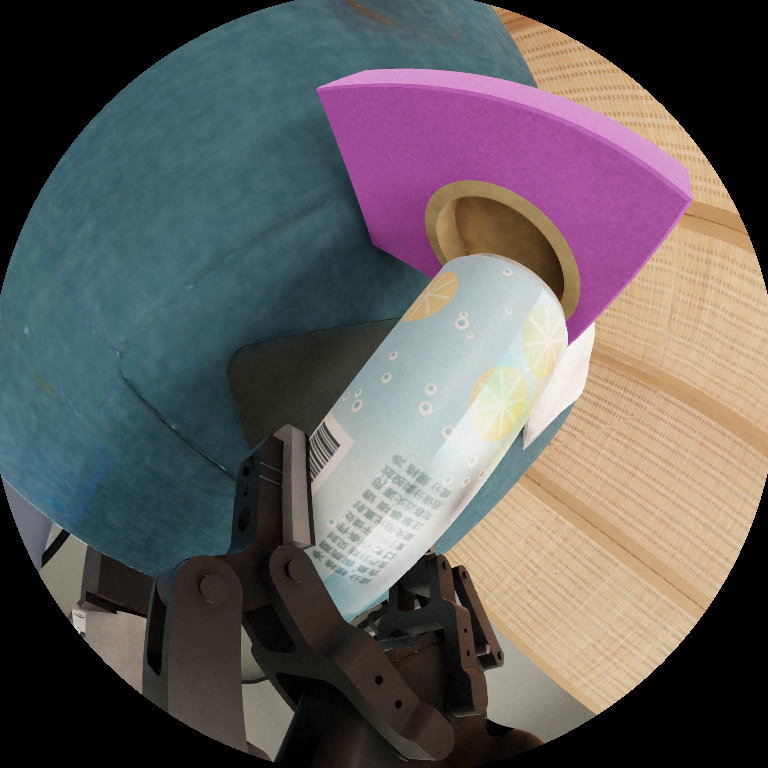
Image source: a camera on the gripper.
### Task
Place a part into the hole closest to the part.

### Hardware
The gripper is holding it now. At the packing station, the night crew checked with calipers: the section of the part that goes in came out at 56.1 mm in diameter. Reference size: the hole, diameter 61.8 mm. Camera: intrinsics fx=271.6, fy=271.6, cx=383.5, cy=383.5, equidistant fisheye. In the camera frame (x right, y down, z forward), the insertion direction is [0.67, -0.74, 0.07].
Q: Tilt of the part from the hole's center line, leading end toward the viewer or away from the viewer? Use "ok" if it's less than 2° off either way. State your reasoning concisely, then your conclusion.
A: Leading end at (509, 301)
50 mm back along its center line: (435, 405)
If it were straight, that would be at (427, 398)
The difference has a component of 0.5 px away from the viewer
At about 0.49 px/mm, that's 0.5 / 0.49 = 1.0 mm
Its tail end leans asin(1.0 / 50) = 1° that way, so its leading end points toward the viewer
Answer: ok

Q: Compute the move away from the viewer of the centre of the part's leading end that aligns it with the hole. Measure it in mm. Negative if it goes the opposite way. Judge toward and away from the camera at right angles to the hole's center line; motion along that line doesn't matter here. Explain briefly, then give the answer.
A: Leading end at (509, 301), hole at (495, 262)
Gap along the axis ≈ 11.6 mm
Pushed straight in, it lands at (523, 284)
Its miss has a component of 1.8 px toward the viewer
Scale that way ≈ 1.46 px/mm
Offset = 1.8 / 1.46 = 1.2 mm
Answer: 1.2

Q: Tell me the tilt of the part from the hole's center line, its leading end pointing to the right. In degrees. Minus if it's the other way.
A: -4
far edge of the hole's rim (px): (474, 292)
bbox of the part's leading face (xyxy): [456, 251, 566, 343]
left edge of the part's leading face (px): (458, 263)
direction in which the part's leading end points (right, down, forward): [0.62, -0.79, 0.06]
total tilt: 4°
